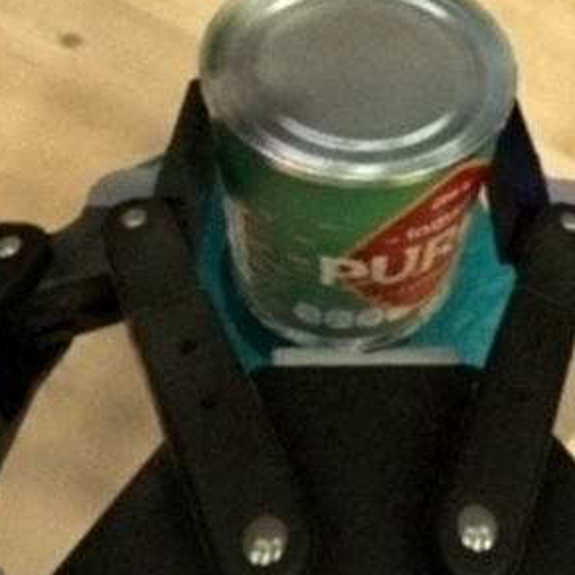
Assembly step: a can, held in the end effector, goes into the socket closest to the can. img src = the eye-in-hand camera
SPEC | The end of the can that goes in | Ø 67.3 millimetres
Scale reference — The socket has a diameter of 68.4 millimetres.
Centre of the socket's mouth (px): (332, 260)
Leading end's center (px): (347, 239)
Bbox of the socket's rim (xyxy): [219, 156, 435, 378]
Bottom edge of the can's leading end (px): (343, 352)
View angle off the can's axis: 31 deg
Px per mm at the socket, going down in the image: 3.2
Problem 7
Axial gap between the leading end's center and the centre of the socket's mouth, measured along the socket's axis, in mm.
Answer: Hard to tell from nearly end-on: roughly 0 to 22 mm. A look from the side would settle it.
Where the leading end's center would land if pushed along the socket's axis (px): (337, 248)
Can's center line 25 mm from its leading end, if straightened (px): (366, 221)
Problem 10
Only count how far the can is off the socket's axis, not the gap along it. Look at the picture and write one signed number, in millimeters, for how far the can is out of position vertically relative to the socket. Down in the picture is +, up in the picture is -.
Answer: -3.6 mm
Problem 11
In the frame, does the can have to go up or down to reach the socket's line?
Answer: It has to go down in the frame.
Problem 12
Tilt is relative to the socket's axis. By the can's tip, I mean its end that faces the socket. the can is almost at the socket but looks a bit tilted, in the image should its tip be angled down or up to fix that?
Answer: its tip should be angled up.
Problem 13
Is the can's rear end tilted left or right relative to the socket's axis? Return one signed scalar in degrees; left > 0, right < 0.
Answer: 9
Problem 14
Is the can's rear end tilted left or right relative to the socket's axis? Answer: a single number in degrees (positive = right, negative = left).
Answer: -9
